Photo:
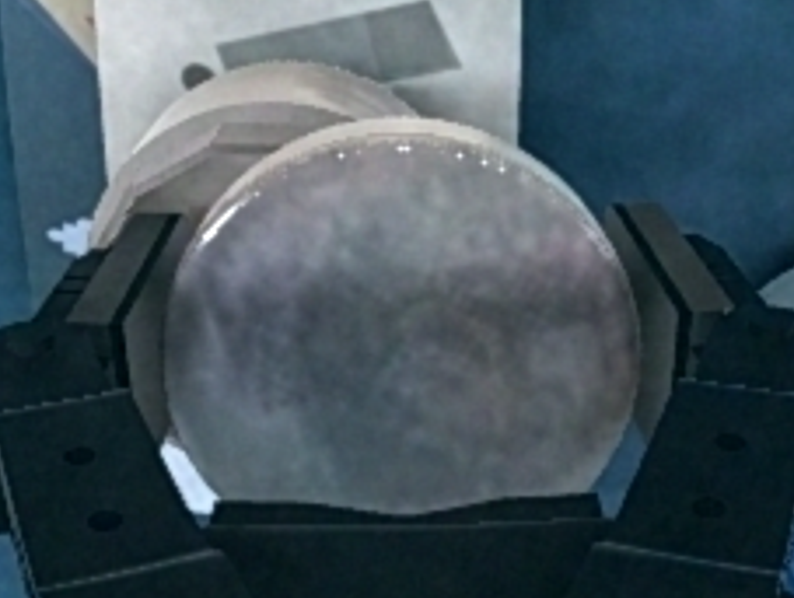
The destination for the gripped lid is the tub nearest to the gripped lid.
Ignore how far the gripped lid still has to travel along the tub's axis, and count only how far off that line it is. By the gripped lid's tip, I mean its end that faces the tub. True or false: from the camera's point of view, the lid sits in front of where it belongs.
True
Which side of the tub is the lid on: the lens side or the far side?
the lens side
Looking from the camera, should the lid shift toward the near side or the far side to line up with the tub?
Far side
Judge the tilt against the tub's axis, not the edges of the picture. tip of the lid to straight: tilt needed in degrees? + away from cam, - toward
-5.4°
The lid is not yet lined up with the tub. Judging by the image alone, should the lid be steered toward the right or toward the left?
Toward the left
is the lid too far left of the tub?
no
